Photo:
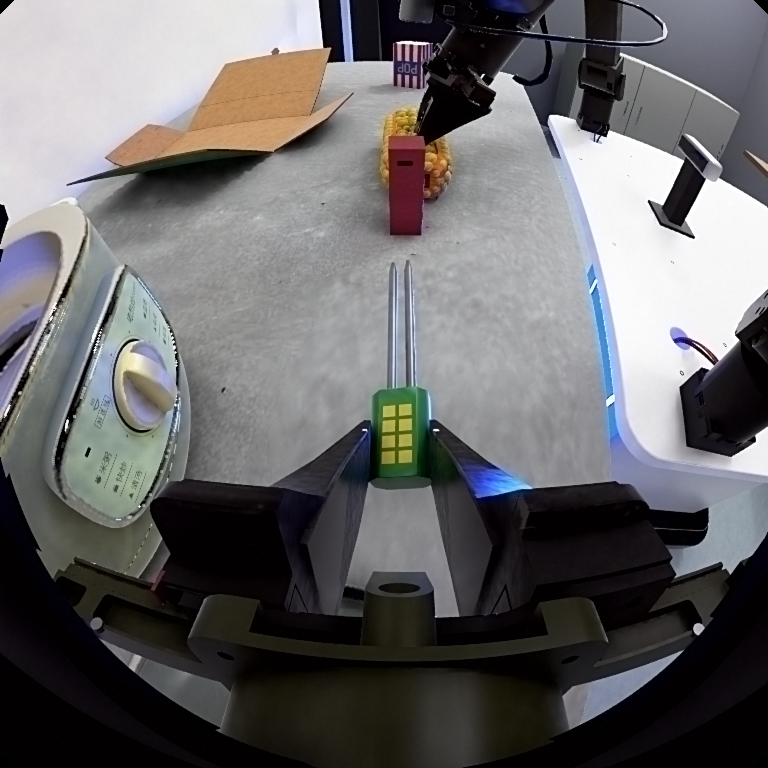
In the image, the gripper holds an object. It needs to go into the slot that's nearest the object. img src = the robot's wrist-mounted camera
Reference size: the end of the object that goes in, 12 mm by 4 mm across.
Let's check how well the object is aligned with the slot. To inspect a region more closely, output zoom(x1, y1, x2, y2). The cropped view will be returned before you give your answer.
zoom(300, 100, 520, 320)
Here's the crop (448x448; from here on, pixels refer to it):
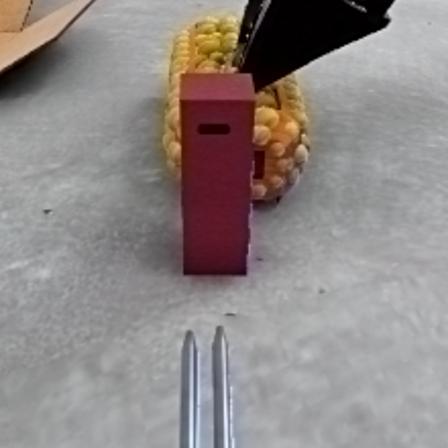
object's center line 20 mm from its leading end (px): [205, 381]
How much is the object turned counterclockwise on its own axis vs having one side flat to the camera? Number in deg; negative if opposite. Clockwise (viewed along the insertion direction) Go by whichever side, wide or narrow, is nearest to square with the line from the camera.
11
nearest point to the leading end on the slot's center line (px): [224, 324]
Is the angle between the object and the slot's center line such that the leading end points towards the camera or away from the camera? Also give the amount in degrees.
1° away
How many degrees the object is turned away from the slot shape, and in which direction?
12° counterclockwise
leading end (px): [204, 329]
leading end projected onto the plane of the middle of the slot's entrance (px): [199, 133]
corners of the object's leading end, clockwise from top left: [184, 329], [223, 323], [224, 330], [186, 336]
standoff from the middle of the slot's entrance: 0.1180 m
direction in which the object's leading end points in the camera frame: [0.02, -0.85, 0.52]
